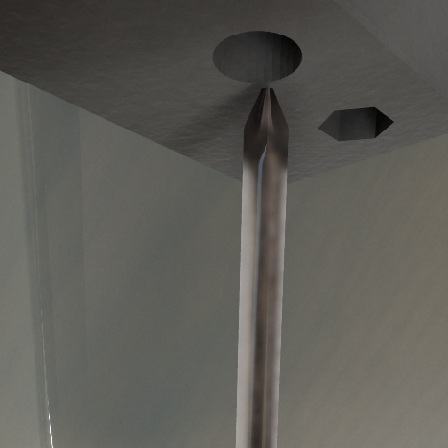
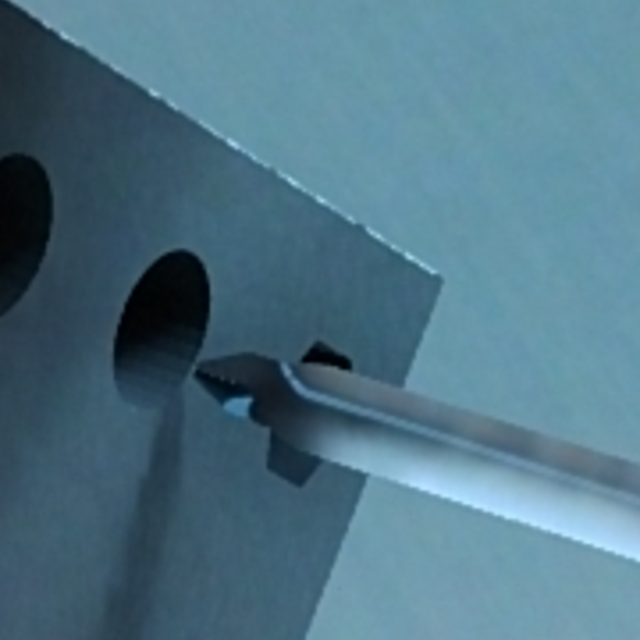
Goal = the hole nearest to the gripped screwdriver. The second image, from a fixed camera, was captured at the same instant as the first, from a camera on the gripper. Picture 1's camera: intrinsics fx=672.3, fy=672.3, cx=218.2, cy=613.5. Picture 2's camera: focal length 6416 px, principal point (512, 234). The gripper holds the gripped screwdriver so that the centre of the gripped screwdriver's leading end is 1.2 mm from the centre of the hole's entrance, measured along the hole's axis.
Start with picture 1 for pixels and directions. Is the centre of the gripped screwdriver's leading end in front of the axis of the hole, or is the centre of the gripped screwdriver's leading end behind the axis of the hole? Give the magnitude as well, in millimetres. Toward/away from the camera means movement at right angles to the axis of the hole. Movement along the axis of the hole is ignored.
Behind, 3.1 mm
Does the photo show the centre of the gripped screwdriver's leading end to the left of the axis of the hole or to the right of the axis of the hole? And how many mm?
Right, 1.1 mm
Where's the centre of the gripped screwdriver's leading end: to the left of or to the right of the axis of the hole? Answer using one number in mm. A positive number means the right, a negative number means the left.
1.1
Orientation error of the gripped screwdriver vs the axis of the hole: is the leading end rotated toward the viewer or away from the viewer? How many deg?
Away, 1 degree
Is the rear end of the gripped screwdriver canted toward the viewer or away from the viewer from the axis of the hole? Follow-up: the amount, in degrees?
Toward, 1 degree
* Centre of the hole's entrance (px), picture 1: (257, 58)
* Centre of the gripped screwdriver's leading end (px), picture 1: (267, 88)
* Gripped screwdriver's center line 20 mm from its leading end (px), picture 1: (261, 291)
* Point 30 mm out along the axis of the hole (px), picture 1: (248, 370)
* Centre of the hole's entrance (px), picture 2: (162, 330)
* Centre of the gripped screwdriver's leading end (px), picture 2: (198, 370)
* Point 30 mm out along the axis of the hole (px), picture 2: (630, 486)
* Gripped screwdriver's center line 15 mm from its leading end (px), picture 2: (426, 443)
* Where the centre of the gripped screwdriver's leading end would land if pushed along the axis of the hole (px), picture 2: (180, 364)
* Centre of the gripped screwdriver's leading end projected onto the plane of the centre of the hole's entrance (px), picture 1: (267, 75)
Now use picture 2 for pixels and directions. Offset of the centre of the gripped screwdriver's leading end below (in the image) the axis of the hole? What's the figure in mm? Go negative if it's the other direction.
1.5
